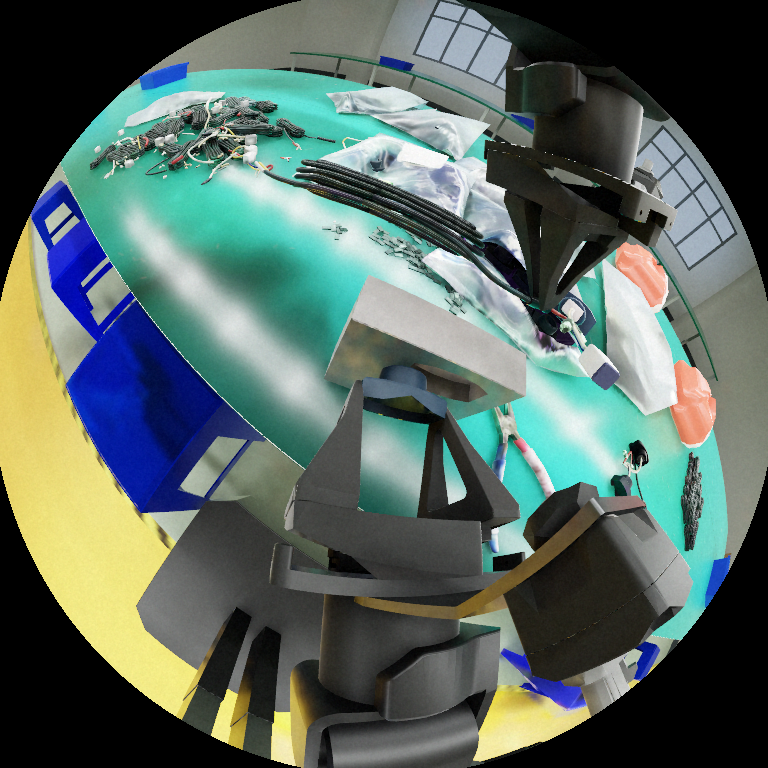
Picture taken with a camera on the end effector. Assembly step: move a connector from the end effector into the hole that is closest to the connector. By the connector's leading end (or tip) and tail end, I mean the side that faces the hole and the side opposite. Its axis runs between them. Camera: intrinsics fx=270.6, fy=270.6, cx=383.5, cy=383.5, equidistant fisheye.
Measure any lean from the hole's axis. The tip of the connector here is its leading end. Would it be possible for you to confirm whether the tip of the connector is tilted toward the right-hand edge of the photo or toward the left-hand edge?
It is tilted toward the left-hand edge.

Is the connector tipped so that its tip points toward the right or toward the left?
Its tip points toward the left.

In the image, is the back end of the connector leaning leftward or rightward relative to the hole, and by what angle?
Rightward, 4°

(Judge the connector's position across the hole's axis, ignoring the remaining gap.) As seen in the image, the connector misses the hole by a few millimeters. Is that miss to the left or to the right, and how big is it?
To the left, 25.8 mm

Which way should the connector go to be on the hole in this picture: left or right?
right

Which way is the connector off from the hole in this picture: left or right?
left

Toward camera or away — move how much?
13.7 mm away from the camera.

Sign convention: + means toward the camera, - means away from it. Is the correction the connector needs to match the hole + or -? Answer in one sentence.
The correction is -.

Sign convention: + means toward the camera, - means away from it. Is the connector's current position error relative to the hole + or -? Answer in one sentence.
The error is +.

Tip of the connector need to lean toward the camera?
No
